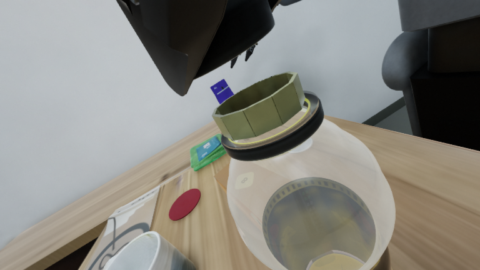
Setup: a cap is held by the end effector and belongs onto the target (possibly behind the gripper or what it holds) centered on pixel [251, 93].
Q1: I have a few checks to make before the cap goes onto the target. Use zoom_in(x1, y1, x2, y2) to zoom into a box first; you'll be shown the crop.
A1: zoom_in(140, 0, 330, 190)
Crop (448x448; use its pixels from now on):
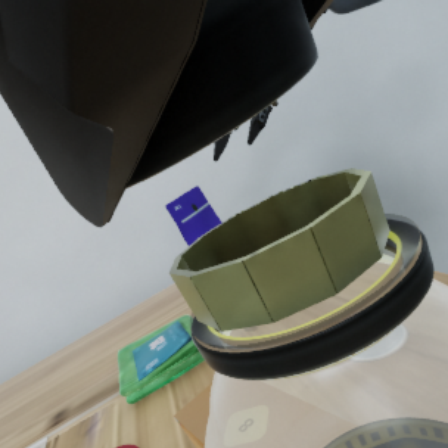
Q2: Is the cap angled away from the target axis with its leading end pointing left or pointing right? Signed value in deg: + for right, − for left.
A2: +1
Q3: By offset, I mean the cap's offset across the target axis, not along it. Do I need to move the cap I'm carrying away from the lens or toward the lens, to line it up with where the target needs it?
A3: I need to move it toward the lens.
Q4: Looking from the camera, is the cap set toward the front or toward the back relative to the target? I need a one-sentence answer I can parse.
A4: It is set toward the back.
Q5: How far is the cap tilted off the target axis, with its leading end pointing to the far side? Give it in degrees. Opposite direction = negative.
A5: +11
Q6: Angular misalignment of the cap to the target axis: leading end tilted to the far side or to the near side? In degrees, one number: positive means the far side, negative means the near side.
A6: +11
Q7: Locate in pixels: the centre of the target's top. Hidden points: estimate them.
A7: (262, 219)
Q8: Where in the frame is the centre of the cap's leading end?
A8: (195, 126)
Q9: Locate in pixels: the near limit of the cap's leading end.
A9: (202, 150)
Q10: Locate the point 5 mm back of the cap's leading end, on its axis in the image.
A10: (178, 94)
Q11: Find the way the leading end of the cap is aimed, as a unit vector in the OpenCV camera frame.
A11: [0.45, 0.70, 0.55]
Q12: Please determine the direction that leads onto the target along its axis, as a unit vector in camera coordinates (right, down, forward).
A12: [0.45, 0.80, 0.39]
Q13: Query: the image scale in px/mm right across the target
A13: 6.1
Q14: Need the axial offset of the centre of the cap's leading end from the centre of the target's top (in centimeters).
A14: 1.72
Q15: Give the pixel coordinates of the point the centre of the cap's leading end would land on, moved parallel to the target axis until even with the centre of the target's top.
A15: (242, 223)
